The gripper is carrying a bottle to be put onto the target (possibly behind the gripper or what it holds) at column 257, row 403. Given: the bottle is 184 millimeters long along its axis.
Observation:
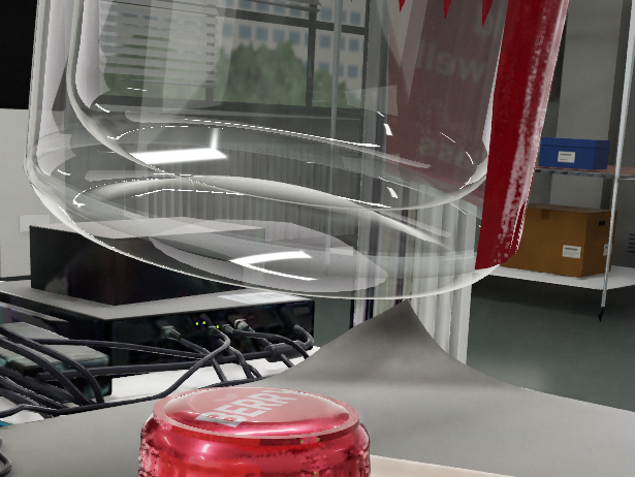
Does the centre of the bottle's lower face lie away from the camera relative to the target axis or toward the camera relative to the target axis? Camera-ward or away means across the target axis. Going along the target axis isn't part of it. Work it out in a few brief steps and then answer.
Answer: Bottom at (269, 231), target at (257, 403)
Gap along the axis ≈ 21.0 mm
Pushed straight on, it lands at (264, 414)
Its miss has a component of 10.4 px toward the camera
Scale that way ≈ 2.1 px/mm
Offset = 10.4 / 2.1 = 5.0 mm
So: Toward
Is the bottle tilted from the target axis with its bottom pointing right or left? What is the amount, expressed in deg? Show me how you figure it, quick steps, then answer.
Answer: Bottom at (269, 231)
20 mm back along its center line: (297, 44)
If it were straight, that would be at (275, 41)
The difference has a component of 21.2 px right
At about 9.51 px/mm, that's 21.2 / 9.51 = 2.2 mm
Its top leans asin(2.2 / 20) = 6° that way, so its bottom points left
So: 6° left
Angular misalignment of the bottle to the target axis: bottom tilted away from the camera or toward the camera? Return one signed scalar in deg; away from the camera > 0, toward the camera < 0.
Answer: 9
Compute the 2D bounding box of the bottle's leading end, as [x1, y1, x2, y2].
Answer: [38, 173, 489, 309]
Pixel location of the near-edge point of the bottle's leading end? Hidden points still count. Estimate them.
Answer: (264, 300)
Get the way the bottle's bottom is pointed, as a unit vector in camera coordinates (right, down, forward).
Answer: [-0.17, 0.89, 0.42]
